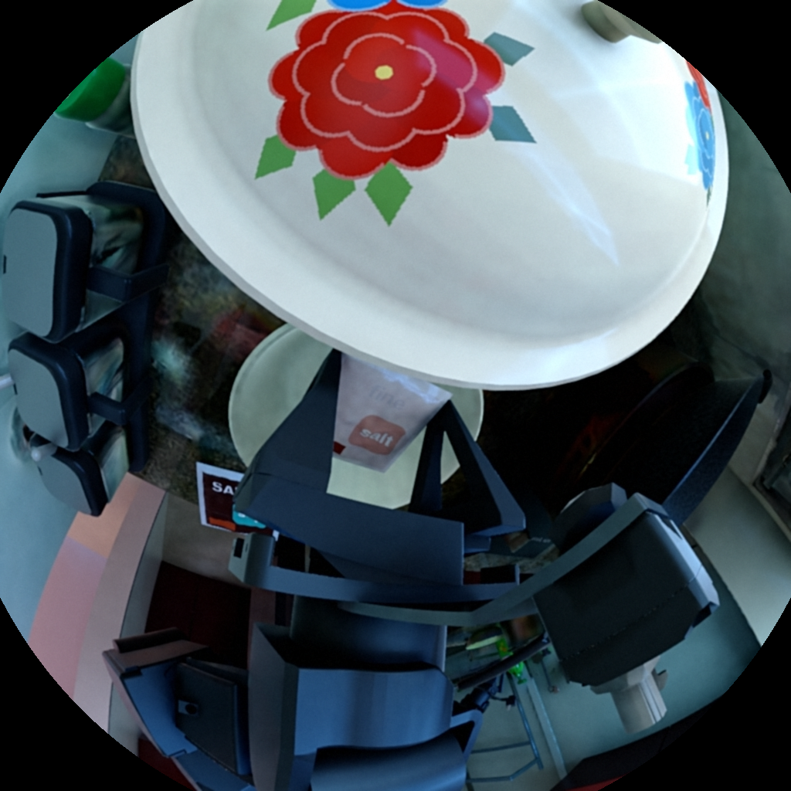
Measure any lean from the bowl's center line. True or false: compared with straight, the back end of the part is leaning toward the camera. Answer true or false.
false
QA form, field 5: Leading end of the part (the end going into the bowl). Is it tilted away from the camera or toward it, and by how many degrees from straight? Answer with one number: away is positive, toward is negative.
-4.9°
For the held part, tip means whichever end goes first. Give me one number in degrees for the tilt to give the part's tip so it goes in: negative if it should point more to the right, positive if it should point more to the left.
+2.2°
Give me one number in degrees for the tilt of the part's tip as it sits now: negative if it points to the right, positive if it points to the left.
-2.2°
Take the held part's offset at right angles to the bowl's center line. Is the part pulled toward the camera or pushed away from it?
pulled
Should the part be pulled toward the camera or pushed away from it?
pushed
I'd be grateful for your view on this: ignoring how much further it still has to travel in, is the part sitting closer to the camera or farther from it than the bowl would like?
closer
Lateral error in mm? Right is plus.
6 mm
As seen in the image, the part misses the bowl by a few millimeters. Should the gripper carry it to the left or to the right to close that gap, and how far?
To the left, 6 mm
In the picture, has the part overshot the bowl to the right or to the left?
It has overshot to the right.
